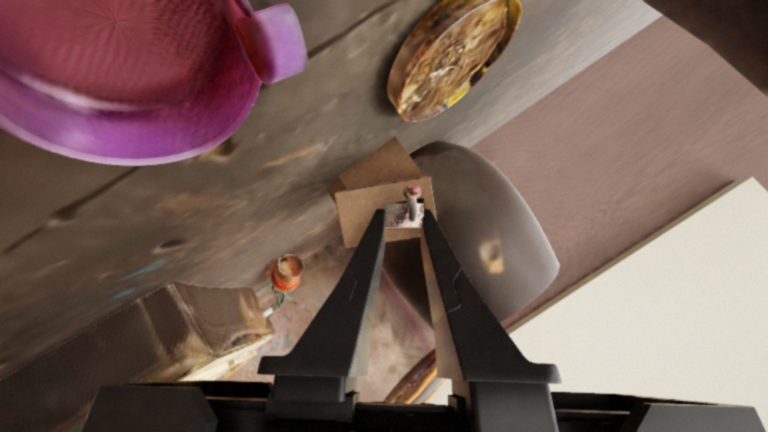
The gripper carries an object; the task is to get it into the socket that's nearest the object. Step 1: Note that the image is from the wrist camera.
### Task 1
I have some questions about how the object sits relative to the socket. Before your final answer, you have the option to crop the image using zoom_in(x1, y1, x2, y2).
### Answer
zoom_in(330, 170, 450, 290)
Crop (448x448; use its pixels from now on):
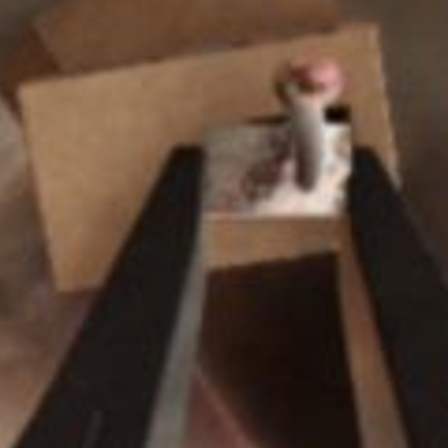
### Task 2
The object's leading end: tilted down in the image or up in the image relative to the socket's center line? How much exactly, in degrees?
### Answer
down, 13°
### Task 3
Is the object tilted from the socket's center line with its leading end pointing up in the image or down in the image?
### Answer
down
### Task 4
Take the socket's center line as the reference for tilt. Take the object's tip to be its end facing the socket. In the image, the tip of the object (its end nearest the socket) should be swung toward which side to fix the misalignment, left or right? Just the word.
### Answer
right
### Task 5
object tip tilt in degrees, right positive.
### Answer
-3
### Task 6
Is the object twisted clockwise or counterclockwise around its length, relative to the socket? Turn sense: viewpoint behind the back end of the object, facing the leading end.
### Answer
clockwise
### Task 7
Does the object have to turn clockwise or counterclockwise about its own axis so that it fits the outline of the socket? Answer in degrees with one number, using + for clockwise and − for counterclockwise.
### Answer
-10
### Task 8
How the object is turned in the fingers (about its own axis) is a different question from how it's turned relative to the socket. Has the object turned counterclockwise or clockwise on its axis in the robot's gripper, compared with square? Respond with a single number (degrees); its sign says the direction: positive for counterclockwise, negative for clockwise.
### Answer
0
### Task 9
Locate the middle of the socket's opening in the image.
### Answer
(294, 153)
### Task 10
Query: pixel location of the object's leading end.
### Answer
(273, 174)
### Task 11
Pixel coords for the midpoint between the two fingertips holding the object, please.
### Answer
(283, 156)
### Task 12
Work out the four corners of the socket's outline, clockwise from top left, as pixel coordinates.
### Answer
(226, 124), (349, 104), (361, 181), (239, 201)
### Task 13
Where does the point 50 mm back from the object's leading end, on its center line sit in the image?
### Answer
(306, 129)
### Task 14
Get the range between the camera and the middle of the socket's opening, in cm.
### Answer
16.6 cm
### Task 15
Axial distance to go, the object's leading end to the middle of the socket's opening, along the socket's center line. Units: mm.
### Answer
Can't tell exactly from nearly end-on: probably 13 to 30 mm. A side view would help.
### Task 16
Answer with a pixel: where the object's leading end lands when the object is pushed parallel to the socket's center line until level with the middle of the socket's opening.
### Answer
(272, 151)
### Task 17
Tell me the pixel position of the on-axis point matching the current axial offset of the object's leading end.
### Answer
(298, 176)
